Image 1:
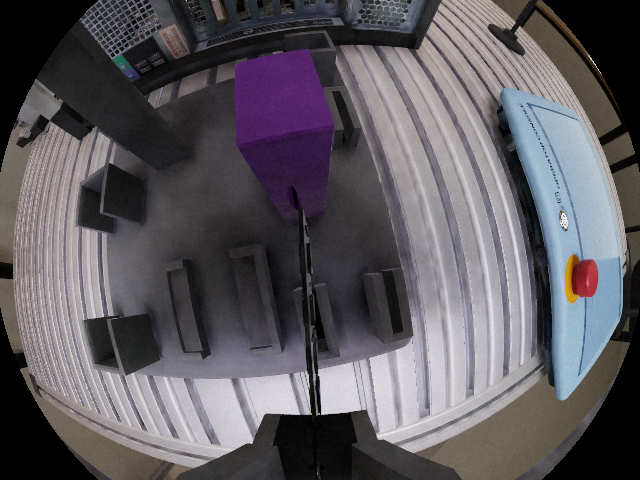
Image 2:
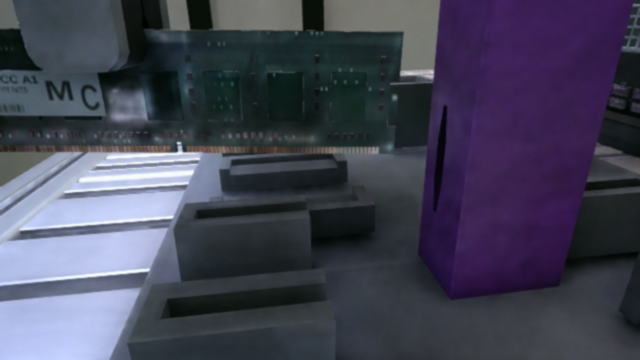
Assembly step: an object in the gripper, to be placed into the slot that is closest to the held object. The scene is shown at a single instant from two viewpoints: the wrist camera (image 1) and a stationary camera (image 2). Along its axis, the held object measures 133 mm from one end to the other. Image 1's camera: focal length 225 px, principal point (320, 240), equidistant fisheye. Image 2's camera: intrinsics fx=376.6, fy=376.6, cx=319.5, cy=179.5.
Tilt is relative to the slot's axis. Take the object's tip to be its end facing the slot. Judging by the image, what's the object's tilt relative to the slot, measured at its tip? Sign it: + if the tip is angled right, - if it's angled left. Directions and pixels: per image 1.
8°
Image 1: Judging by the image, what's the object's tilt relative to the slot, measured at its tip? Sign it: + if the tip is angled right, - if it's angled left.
8°
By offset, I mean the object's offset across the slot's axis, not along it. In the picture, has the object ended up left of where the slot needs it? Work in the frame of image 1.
No
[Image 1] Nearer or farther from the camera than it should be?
nearer
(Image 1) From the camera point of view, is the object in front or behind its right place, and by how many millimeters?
In front, 19 mm
